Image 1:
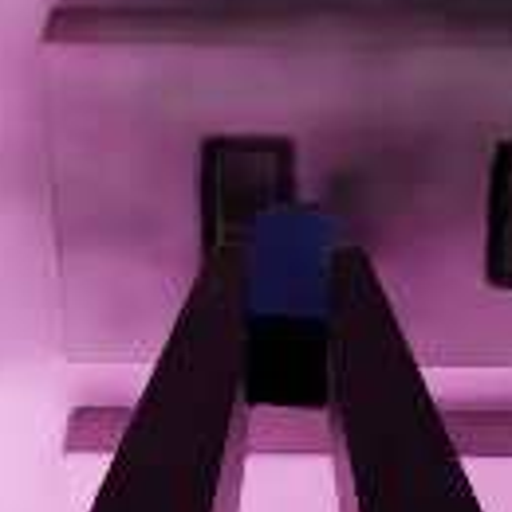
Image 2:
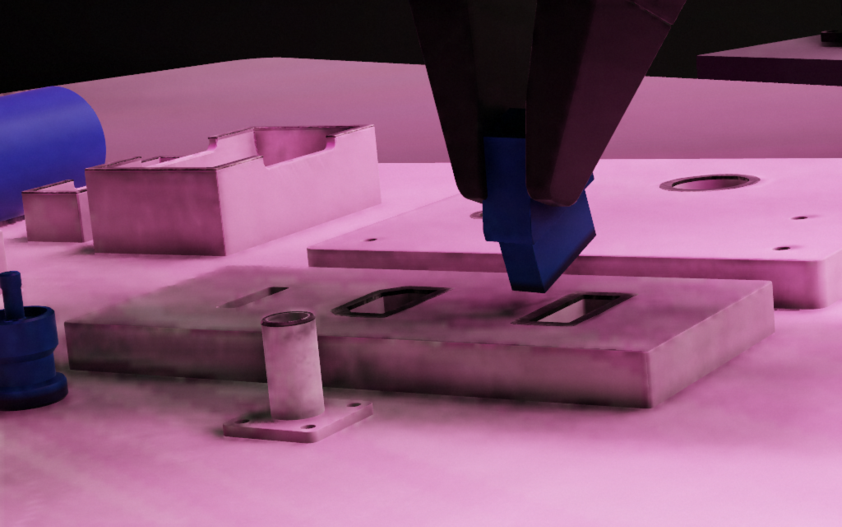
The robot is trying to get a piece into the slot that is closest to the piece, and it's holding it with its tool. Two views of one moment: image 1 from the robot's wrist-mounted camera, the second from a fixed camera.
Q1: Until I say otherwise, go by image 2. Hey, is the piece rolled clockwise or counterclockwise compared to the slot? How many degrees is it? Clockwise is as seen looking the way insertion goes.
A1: clockwise, 3.8°
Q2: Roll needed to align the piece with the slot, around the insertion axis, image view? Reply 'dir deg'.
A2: ccw 3.8
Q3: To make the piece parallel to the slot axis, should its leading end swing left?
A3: yes
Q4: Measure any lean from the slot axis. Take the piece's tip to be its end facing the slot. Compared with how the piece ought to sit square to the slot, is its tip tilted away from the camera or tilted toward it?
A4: Away from the camera
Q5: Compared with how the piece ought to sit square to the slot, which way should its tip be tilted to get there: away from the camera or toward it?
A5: Toward it
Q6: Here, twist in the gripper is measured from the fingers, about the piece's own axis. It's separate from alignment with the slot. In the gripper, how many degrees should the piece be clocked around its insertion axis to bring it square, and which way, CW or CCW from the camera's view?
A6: 5.2° CCW
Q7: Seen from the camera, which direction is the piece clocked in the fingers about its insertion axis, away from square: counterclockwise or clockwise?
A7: clockwise
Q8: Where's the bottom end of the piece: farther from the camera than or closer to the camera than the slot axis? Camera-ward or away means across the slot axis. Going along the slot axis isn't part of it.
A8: farther
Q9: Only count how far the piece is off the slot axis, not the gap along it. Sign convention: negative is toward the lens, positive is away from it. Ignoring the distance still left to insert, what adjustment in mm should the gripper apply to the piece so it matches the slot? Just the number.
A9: -6.1
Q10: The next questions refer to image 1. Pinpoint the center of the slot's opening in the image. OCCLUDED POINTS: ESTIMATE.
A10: (247, 214)
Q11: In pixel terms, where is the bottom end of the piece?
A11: (290, 275)
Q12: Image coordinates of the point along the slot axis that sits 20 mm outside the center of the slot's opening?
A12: (241, 322)
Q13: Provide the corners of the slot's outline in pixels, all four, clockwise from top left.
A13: (215, 149), (278, 150), (277, 276), (218, 275)
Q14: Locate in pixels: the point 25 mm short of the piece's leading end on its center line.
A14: (287, 355)
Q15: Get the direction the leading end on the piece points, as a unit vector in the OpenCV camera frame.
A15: [0.02, -0.10, 0.99]
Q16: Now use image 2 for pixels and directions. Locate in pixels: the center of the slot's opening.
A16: (575, 308)
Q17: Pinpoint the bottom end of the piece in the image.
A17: (554, 262)
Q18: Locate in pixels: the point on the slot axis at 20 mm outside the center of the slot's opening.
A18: (566, 188)
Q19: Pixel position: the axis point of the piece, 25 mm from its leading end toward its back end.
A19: (520, 131)
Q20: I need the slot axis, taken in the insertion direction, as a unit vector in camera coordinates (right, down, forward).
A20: [0.09, 0.98, 0.19]
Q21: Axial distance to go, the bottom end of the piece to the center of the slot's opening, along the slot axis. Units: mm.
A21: 6.8 mm
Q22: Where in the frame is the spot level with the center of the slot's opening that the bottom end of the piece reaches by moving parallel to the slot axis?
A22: (557, 301)
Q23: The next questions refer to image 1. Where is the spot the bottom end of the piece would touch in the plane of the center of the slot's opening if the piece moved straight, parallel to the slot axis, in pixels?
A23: (290, 240)
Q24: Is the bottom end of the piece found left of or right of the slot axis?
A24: right
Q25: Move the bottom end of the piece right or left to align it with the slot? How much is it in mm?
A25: left, 5.5 mm
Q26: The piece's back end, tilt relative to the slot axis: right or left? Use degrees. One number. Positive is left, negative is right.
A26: 1.2
